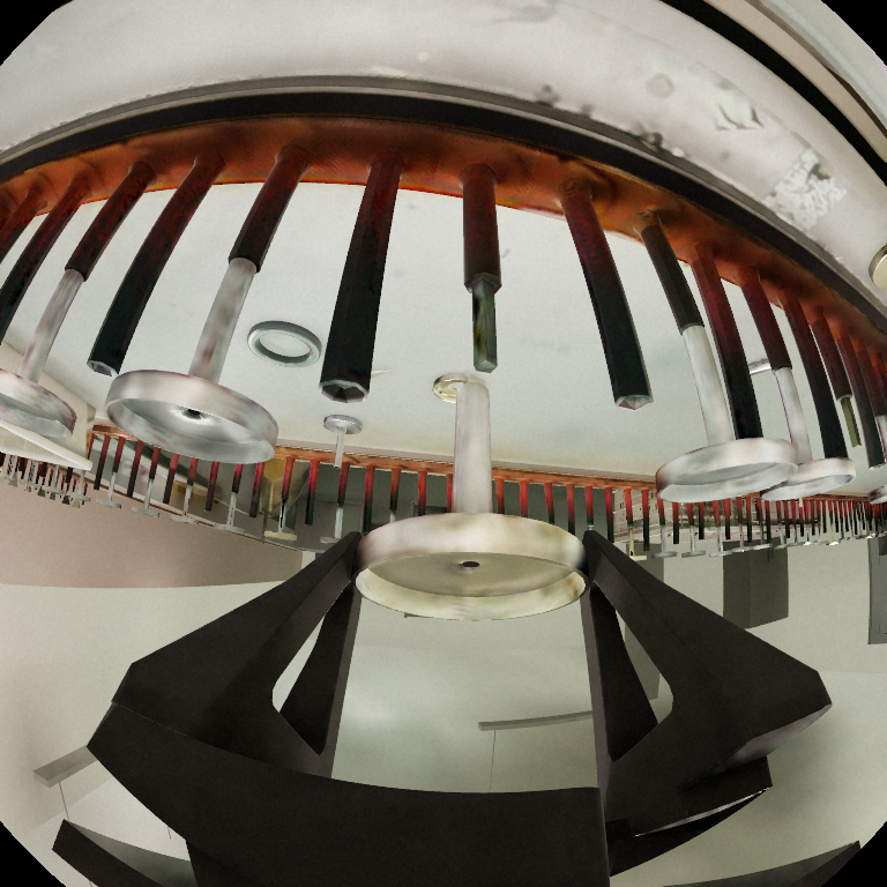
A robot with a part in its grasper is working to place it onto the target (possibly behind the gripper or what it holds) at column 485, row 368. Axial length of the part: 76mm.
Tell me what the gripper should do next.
Swing the part's tail end 19 degrees farther from the camera, pivoting on its leading end. Move the part 5 mm right and 7 mm closer to the camera. Then slide it straight on.

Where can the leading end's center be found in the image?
x=472, y=393

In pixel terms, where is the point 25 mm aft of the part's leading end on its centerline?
x=472, y=446

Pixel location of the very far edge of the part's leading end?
x=472, y=405

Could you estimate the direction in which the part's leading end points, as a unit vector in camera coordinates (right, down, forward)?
[0.05, -0.79, 0.61]

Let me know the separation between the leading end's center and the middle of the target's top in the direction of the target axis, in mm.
7

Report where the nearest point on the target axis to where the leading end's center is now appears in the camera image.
x=485, y=386
